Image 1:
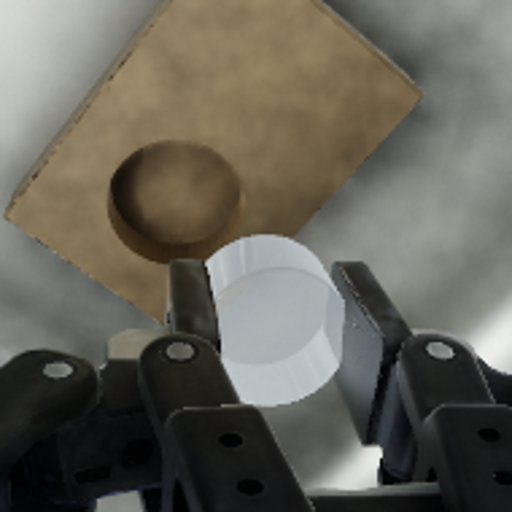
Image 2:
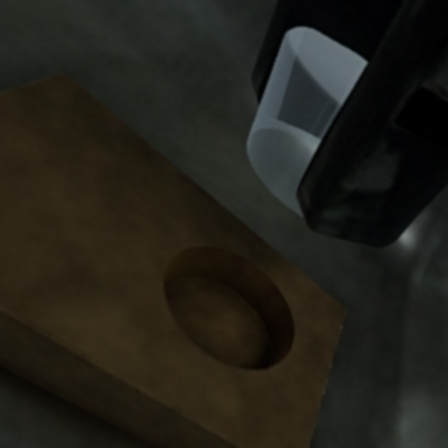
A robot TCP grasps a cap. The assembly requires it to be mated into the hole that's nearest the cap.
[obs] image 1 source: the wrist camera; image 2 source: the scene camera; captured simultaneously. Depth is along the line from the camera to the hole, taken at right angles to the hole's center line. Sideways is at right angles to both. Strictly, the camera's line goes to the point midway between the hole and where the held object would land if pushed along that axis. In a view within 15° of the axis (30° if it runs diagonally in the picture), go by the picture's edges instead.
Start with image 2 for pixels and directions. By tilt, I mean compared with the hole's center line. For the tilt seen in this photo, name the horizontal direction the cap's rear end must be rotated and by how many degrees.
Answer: Right, 8.1°
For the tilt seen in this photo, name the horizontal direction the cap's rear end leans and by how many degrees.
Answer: Left, 8.1°
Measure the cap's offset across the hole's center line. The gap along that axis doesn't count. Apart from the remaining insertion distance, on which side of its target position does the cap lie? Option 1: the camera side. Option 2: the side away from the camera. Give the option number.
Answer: 2
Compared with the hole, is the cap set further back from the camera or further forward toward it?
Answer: Further back
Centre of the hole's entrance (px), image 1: (175, 204)
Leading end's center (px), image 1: (261, 302)
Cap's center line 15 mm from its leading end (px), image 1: (273, 333)
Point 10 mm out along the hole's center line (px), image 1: (175, 224)
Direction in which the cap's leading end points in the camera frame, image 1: [0.00, -0.32, 0.95]
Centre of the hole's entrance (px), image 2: (236, 305)
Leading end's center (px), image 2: (313, 179)
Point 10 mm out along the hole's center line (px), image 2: (259, 277)
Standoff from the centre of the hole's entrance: 21.9 mm
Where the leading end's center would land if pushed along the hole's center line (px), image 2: (260, 250)
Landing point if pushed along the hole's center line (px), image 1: (253, 252)
